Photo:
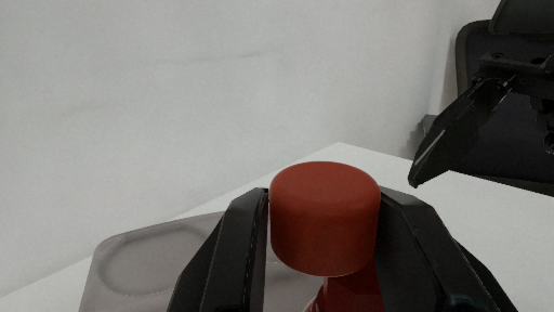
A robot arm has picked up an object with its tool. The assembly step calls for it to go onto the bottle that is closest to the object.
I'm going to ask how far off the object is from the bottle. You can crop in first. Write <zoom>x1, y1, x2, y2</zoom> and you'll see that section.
<zoom>190, 42, 460, 312</zoom>
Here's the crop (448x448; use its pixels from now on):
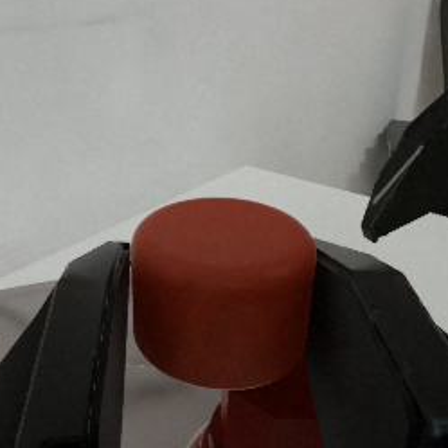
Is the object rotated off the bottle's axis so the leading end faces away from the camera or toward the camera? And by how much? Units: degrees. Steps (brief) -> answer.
Leading end at (218, 329)
20 mm back along its center line: (222, 230)
If it were straight, that would be at (223, 229)
The difference has a component of 1.3 px toward the camera
At about 2.69 px/mm, that's 1.3 / 2.69 = 0.5 mm
Its upper end leans asin(0.5 / 20) = 1° that way, so its leading end points away from the camera
=> 1° away
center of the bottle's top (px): (290, 370)
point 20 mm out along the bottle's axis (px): (301, 276)
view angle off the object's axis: 53°
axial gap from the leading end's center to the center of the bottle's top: 8.9 mm
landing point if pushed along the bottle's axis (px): (215, 370)
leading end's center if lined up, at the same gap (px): (294, 330)
